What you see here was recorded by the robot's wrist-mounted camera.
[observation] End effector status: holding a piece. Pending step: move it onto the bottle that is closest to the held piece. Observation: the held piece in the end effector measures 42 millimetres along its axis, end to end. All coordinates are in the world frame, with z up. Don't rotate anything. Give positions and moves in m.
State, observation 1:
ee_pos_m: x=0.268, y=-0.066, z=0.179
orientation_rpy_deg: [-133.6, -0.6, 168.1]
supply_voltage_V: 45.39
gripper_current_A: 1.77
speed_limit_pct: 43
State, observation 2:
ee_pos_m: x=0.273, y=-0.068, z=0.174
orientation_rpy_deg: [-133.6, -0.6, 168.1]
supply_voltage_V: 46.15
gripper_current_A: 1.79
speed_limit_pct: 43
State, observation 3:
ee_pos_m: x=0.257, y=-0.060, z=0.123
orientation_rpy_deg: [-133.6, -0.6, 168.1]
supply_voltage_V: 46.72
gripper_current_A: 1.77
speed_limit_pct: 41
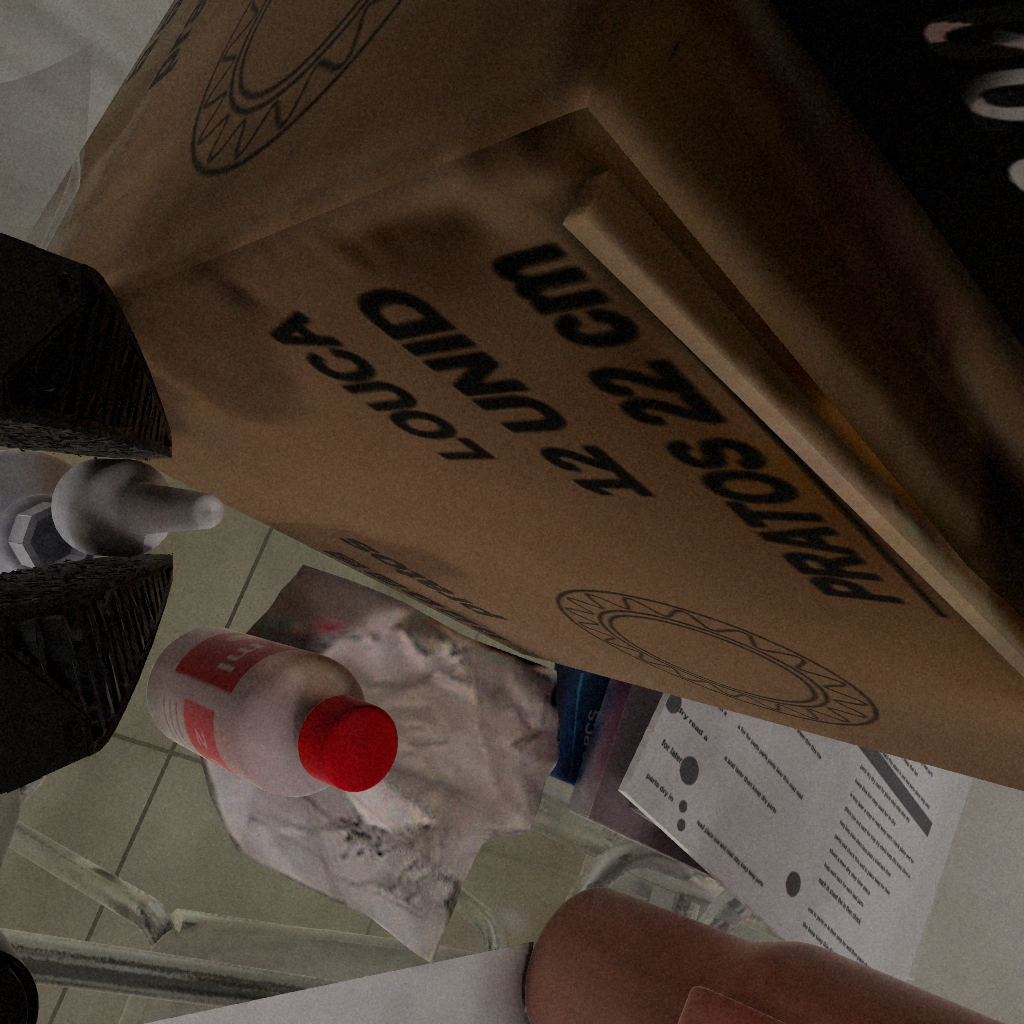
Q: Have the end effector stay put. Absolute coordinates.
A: x=0.257, y=-0.060, z=0.123

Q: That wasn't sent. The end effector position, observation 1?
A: x=0.268, y=-0.066, z=0.179
